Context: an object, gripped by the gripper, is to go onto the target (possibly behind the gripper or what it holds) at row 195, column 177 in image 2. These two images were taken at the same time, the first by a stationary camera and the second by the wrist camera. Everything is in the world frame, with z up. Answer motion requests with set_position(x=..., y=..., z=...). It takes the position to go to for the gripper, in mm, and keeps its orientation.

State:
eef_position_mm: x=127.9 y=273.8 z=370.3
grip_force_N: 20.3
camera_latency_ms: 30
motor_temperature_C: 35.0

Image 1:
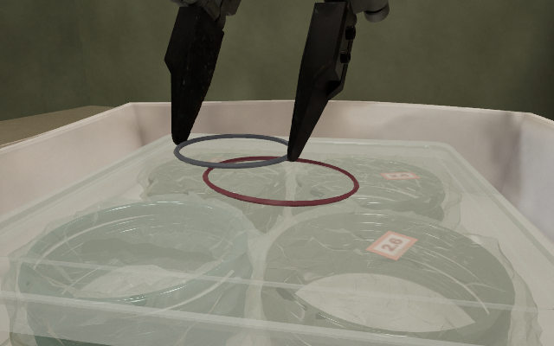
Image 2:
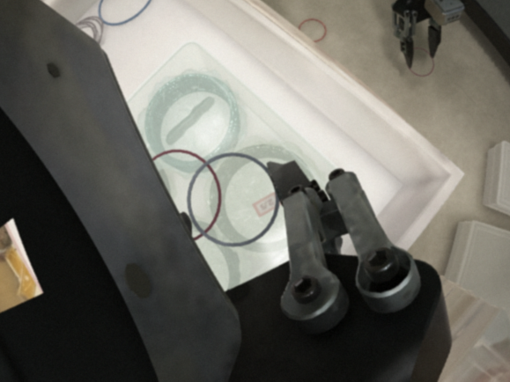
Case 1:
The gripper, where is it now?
x=127.9 y=273.8 z=370.3

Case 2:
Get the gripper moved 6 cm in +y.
set_position(x=127.9, y=333.8, z=370.3)

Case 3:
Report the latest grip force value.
20.3 N
